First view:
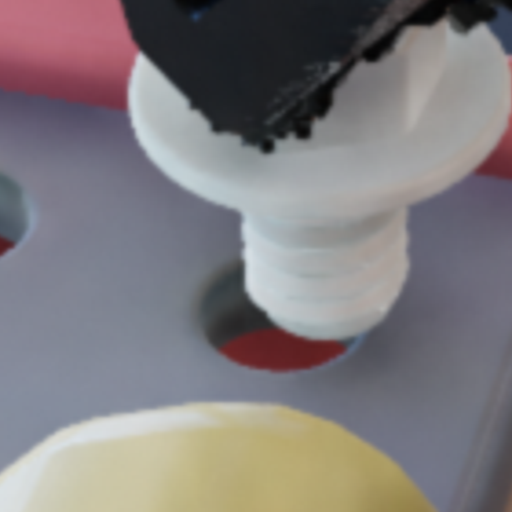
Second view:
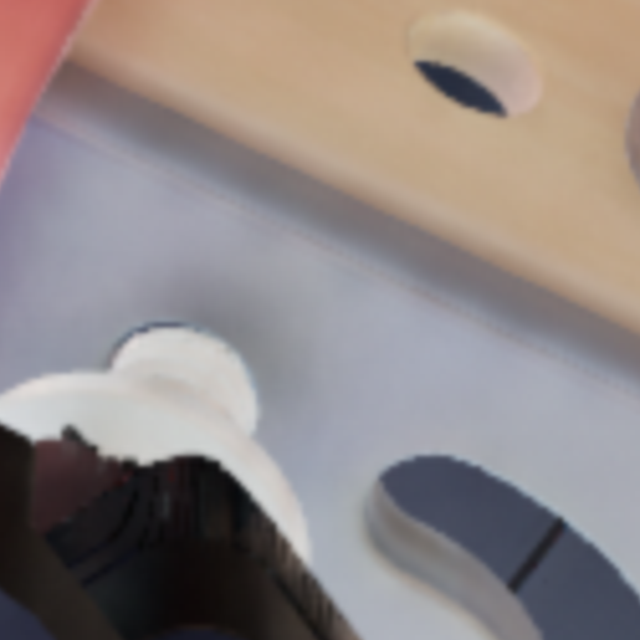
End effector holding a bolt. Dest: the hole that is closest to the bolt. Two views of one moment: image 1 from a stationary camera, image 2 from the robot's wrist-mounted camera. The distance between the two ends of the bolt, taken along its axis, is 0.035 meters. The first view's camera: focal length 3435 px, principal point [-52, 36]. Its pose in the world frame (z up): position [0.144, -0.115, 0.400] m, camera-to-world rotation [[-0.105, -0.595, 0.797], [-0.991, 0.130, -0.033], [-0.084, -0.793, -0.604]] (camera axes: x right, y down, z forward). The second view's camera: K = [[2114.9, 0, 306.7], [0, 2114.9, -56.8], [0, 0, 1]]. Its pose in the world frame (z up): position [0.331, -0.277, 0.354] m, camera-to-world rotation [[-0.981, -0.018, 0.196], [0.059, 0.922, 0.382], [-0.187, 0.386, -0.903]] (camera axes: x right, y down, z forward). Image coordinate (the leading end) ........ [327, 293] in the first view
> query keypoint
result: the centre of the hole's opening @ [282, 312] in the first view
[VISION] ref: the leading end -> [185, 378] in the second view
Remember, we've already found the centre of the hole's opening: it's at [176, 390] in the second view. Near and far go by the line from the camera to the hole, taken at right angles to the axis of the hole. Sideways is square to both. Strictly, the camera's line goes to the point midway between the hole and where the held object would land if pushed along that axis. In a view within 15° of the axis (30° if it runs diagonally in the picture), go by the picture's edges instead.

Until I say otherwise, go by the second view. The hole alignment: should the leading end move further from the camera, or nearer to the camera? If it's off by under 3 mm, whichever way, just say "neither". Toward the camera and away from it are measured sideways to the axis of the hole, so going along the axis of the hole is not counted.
further
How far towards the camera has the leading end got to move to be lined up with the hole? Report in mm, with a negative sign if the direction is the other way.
-5
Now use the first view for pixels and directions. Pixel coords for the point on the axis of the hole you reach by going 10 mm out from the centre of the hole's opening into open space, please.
[279, 232]
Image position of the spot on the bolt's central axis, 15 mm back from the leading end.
[323, 169]
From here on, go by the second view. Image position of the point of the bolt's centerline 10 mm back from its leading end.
[158, 439]
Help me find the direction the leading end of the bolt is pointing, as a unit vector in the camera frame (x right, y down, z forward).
[0.20, -0.39, 0.90]
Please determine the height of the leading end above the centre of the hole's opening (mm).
4
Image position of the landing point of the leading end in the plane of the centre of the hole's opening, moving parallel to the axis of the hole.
[193, 357]
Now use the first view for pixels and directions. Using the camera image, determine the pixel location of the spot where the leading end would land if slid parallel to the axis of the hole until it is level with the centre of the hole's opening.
[328, 322]
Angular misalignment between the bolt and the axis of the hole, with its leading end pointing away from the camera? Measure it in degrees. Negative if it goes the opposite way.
-0.9
